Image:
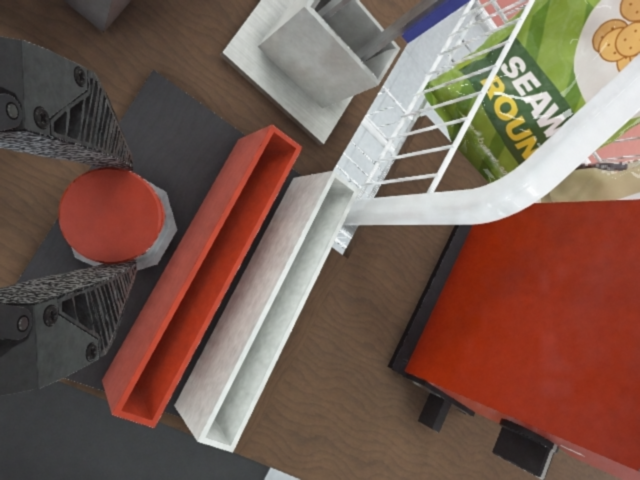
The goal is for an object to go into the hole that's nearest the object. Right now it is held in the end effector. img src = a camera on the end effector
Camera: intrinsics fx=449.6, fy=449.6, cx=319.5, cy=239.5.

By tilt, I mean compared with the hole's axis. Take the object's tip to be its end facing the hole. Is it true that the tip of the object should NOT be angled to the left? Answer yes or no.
no
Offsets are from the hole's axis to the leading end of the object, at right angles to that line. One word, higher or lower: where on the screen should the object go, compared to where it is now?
lower
